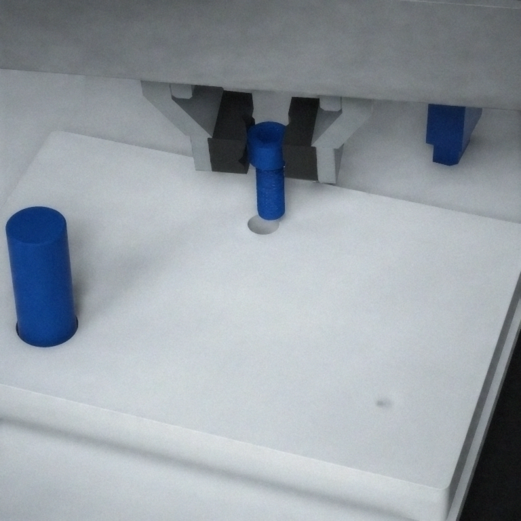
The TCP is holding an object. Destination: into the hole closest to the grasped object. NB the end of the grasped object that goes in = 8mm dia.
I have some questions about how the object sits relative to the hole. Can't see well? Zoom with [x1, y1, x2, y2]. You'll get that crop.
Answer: [210, 140, 360, 290]
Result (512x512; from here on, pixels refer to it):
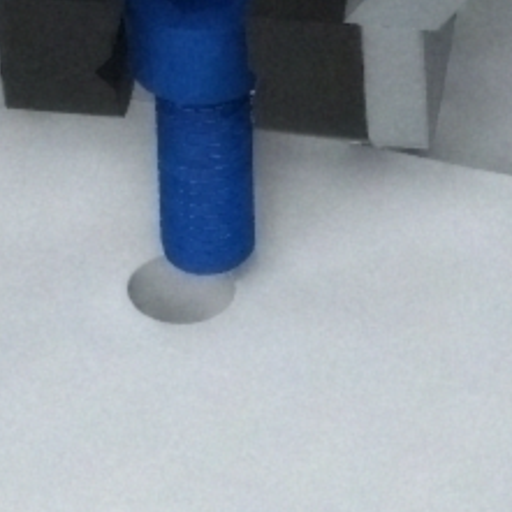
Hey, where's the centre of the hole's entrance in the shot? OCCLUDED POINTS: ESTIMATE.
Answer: x=181, y=286
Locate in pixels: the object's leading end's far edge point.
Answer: x=207, y=212
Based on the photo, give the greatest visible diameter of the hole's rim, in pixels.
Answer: 106 px
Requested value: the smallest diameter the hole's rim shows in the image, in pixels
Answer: 70 px
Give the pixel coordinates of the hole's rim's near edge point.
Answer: x=181, y=322
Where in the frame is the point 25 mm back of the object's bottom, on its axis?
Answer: x=200, y=14
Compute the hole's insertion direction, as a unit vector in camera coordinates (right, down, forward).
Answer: [0.01, 0.74, 0.67]
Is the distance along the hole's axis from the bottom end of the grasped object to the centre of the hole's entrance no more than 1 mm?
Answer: No
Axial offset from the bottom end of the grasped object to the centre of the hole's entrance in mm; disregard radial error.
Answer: 3 mm
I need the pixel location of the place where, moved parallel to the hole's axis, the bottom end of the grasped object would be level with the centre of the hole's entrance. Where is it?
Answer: x=208, y=268
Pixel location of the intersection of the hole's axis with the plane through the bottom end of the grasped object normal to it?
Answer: x=181, y=262
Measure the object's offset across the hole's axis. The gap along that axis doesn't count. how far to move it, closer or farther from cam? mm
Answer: closer, 2 mm
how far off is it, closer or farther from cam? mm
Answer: farther, 2 mm
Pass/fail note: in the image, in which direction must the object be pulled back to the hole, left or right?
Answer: Left
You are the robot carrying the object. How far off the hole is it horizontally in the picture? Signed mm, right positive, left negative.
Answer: +2 mm
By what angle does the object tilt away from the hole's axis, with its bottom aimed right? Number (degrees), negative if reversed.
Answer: 1
